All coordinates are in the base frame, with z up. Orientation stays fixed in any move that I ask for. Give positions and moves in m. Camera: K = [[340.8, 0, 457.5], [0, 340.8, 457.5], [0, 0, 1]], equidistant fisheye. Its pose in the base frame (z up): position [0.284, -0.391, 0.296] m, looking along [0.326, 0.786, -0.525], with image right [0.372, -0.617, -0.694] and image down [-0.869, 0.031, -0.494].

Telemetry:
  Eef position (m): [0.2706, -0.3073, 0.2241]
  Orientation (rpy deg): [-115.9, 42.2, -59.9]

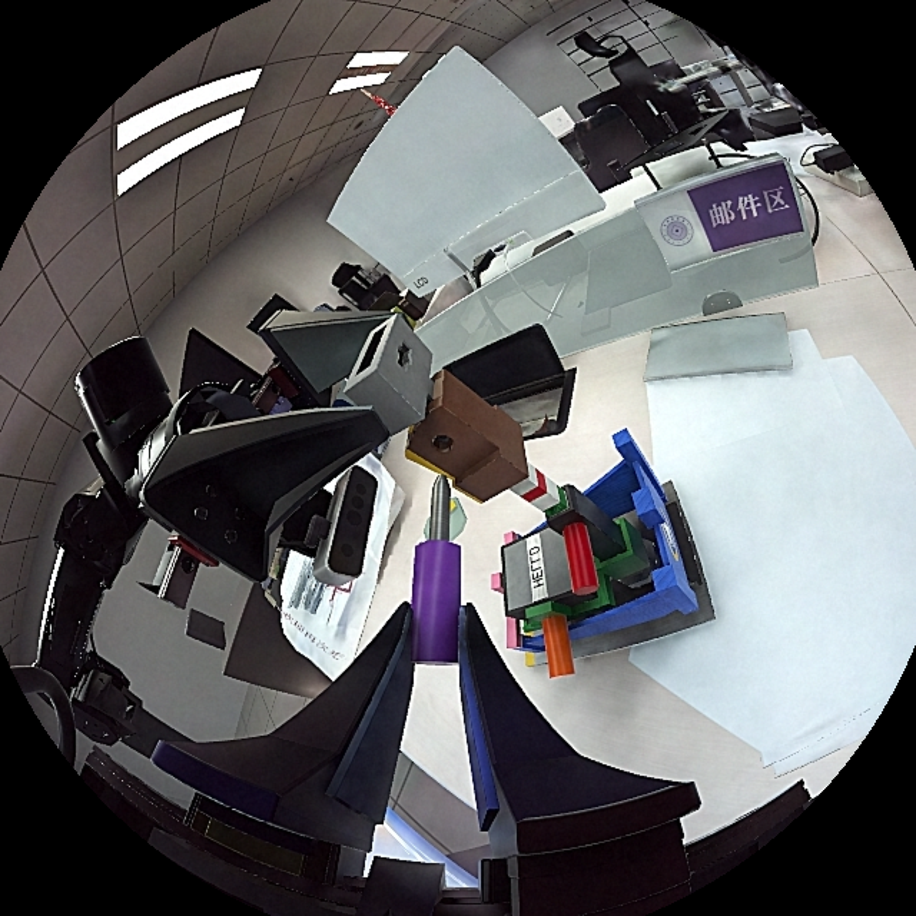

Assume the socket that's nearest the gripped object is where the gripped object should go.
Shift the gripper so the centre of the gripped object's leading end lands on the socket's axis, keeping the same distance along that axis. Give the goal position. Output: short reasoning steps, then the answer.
Now at [0.2706, -0.3073, 0.2241]
Move by [0.0023, -0.0040, 0.0048]
x: 0.2706 + 0.0023 = 0.2729
y: -0.3073 - 0.0040 = -0.3113
z: 0.2241 + 0.0048 = 0.2289
Answer: [0.2729, -0.3113, 0.2289]

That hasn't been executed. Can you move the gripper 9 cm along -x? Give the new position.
[0.1806, -0.3073, 0.2241]
